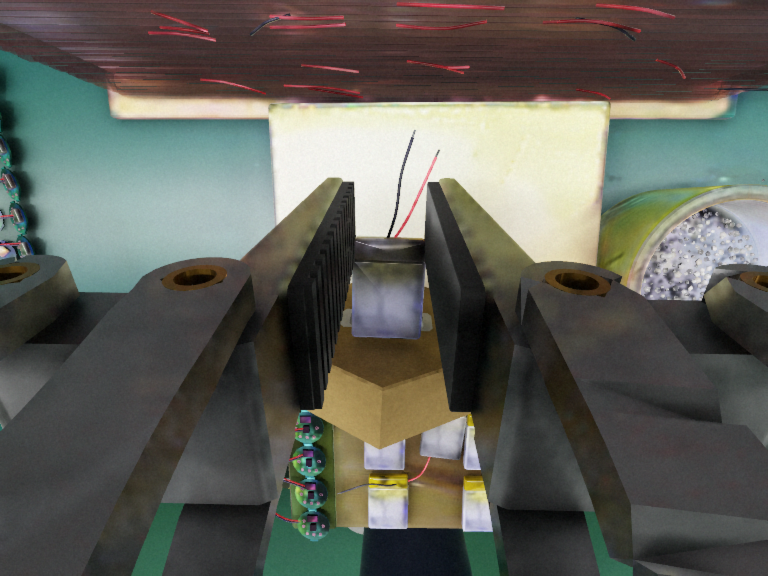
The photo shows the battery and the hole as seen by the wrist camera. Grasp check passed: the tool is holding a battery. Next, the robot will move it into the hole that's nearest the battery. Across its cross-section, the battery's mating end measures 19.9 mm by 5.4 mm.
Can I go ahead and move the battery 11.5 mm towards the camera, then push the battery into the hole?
No. That move goes the wrong way. Swing the battery's back end 9° towards the camera, pivoting on its leading end. Shift the battery 11.5 mm away from the camera. Then push it straight in.

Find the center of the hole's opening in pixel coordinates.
(386, 319)

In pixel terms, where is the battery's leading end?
(386, 335)

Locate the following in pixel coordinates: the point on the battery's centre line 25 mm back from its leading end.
(389, 252)

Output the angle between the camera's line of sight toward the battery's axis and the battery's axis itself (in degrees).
64

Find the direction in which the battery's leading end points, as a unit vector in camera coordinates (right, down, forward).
[-0.04, 0.94, 0.33]

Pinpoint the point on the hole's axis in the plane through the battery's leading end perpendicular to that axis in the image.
(386, 314)

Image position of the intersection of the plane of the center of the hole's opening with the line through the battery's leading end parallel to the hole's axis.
(385, 340)

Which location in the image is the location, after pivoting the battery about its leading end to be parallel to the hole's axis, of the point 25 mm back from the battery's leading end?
(390, 256)
